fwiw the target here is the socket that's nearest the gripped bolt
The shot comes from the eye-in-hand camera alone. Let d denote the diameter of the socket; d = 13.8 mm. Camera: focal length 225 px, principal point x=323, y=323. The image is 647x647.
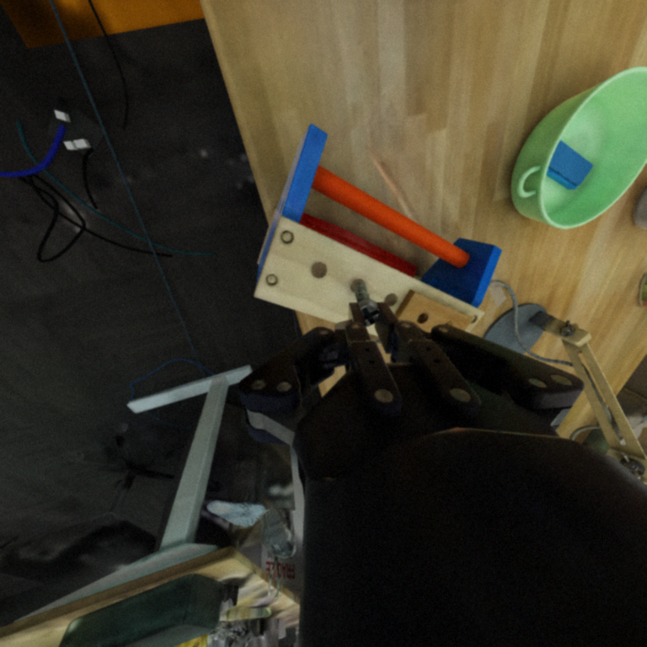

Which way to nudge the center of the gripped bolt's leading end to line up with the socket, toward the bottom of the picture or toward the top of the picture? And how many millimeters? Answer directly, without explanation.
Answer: 2 mm down
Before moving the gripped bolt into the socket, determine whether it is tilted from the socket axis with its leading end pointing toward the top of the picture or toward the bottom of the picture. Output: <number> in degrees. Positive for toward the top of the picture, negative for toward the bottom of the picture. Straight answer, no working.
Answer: 5
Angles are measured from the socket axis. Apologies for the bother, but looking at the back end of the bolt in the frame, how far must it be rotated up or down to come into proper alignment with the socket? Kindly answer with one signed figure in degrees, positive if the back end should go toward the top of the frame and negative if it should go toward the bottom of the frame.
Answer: +5°
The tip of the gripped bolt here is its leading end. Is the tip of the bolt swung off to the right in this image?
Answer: Yes.
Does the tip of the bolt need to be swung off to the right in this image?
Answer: No.
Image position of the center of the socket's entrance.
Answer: x=358, y=286
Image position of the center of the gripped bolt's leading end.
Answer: x=359, y=285
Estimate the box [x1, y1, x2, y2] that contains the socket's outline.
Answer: [350, 278, 365, 293]
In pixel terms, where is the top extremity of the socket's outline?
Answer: x=358, y=278
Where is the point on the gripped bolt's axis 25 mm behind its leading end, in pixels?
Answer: x=363, y=298
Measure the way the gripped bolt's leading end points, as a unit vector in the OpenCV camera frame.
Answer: [0.00, -0.57, 0.82]
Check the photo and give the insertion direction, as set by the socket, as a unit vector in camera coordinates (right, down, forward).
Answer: [-0.21, -0.48, 0.85]
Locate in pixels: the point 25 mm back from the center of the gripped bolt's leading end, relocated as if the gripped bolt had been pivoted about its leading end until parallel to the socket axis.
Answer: x=369, y=296
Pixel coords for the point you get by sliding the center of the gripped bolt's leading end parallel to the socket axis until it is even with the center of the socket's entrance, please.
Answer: x=357, y=283
